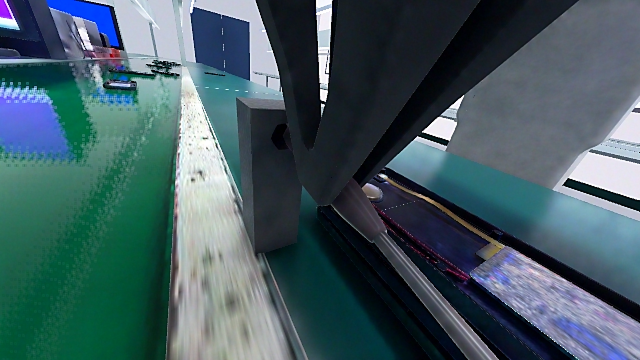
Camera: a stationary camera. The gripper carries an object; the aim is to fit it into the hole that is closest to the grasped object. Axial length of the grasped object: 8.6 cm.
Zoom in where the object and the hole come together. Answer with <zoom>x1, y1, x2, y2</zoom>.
<zoom>240, 80, 340, 180</zoom>
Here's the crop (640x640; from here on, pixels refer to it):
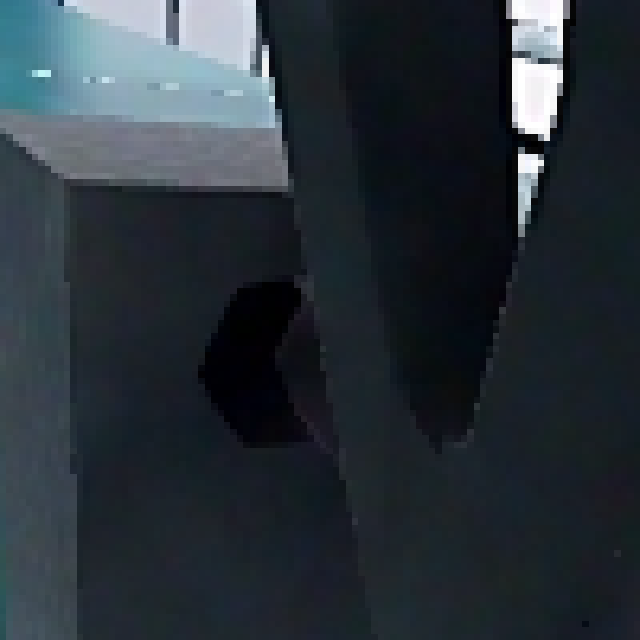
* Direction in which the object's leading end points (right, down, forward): [-0.47, -0.61, 0.64]
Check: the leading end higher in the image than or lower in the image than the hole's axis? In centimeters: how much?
Higher, 0.1 cm
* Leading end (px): [336, 341]
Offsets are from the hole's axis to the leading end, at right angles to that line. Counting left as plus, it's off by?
-3 mm
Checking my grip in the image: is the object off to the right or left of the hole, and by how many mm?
Right, 3 mm
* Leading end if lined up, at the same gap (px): [295, 370]
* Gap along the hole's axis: 0.1 cm
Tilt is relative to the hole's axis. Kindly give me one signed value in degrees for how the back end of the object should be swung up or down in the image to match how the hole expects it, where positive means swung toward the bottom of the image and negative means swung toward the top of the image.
-10°
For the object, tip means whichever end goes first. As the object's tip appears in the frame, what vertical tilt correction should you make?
Tip tilted down
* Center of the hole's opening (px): [288, 364]
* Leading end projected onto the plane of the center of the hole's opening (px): [328, 336]
